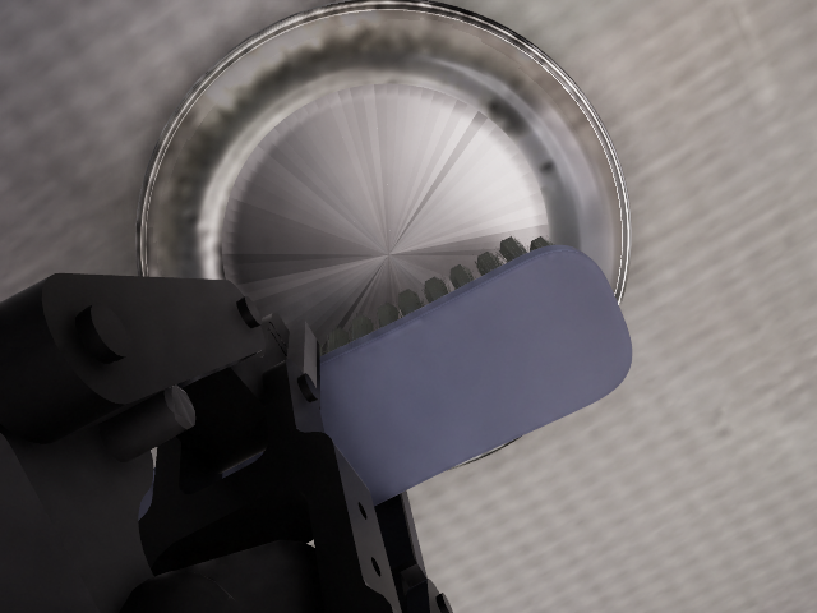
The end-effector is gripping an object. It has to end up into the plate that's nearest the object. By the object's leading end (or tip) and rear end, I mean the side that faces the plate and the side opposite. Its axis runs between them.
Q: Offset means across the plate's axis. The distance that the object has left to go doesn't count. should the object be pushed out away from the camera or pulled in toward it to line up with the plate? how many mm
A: pulled in toward the camera, 19.2 mm
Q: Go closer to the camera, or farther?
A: Closer.
